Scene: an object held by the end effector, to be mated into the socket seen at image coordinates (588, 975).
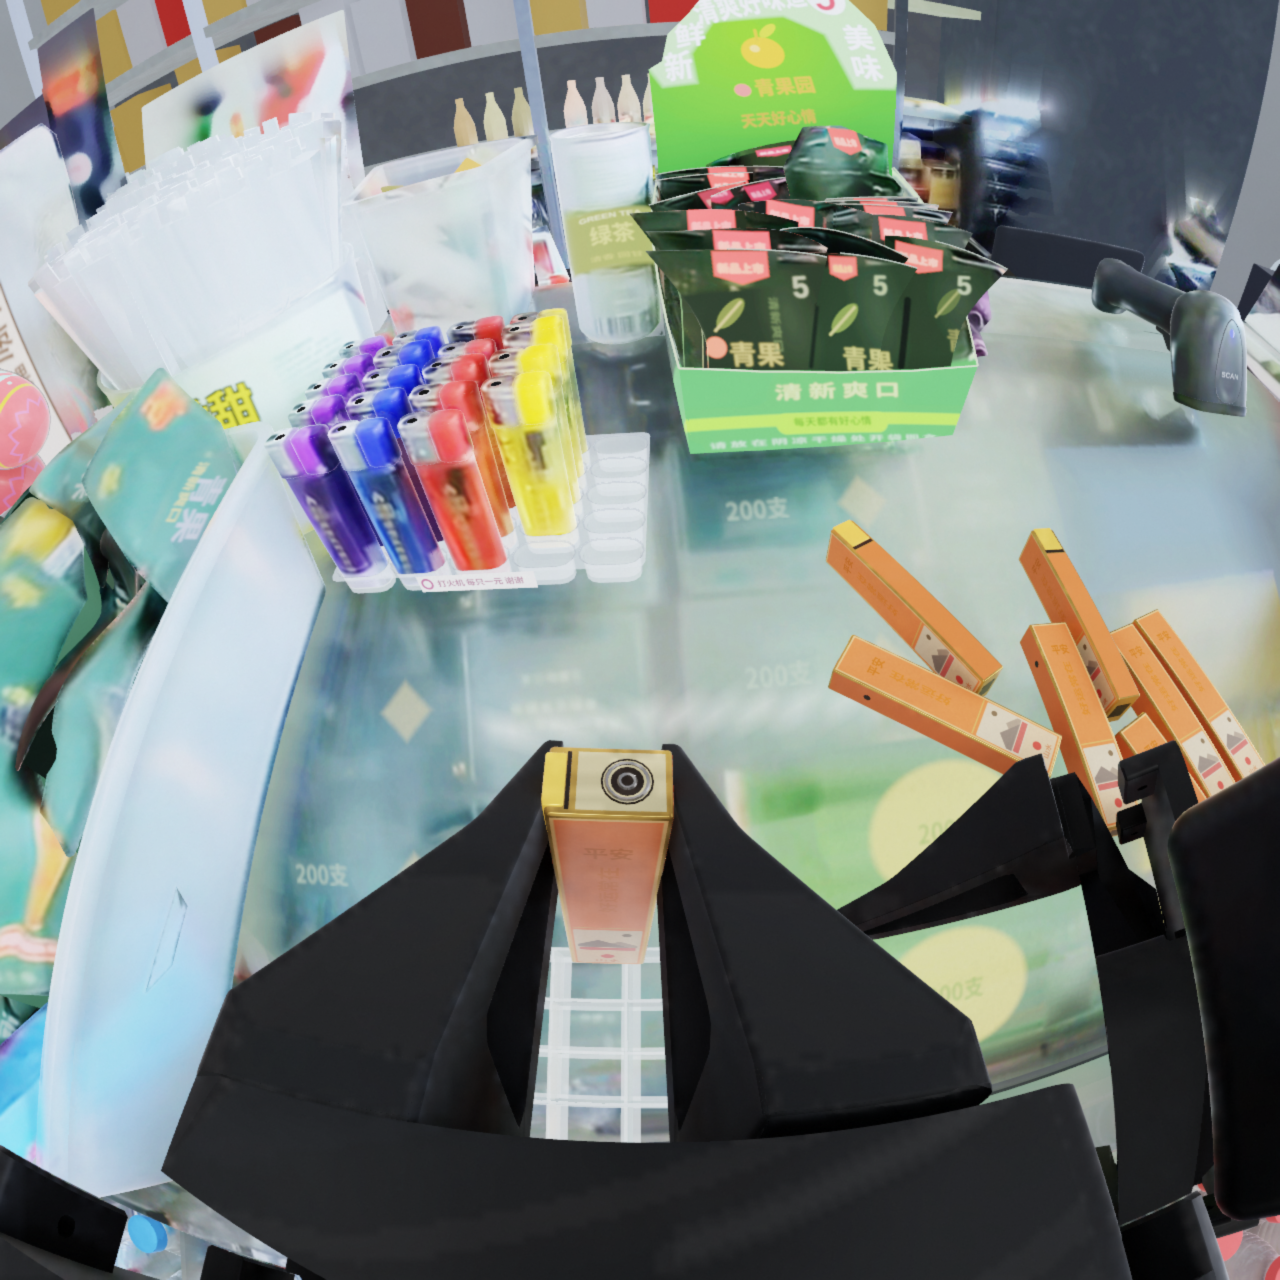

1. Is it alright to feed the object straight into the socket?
No. Swing the object's tail end 7° to the left and 6° toward the bottom of the picture, pivoting on its leading end. Move the object 6 mm to the left and 7 mm toward the bottom of the picture. Then push it straight in.

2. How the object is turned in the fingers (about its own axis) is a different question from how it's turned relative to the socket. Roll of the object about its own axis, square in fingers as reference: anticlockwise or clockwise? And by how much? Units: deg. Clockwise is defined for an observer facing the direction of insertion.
1° anticlockwise

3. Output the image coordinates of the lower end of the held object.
[608, 942]

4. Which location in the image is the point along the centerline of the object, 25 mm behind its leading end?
[608, 911]

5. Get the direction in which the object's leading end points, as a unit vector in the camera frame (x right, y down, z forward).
[-0.04, 0.67, 0.74]

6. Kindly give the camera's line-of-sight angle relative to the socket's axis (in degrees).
11

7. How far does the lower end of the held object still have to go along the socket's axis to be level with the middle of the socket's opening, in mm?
Can't tell exactly when looking along the axis: roughly 0 to 17 mm. A look from the side would help.

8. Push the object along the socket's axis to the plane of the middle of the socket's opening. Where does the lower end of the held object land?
[613, 950]

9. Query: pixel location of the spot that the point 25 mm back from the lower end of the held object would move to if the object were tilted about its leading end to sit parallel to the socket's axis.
[593, 921]

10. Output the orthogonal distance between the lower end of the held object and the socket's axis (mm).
9
